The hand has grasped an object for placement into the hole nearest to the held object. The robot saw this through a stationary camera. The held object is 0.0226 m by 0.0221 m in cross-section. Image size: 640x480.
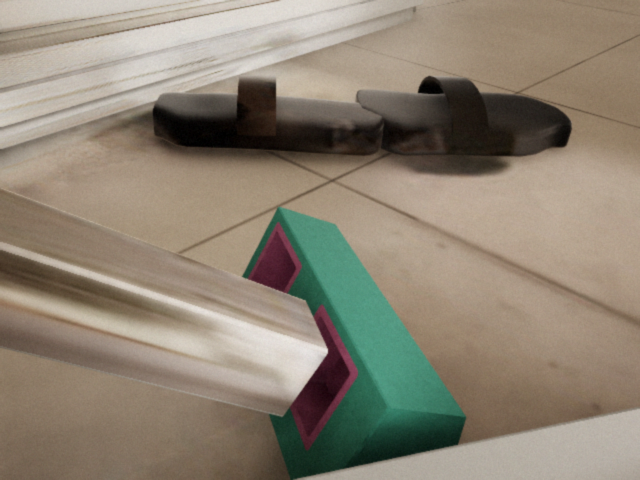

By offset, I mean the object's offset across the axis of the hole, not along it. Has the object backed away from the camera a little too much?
No

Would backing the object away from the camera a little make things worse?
No

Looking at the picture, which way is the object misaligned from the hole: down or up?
Up

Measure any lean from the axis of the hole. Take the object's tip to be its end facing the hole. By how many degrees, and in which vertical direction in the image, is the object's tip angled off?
7° down
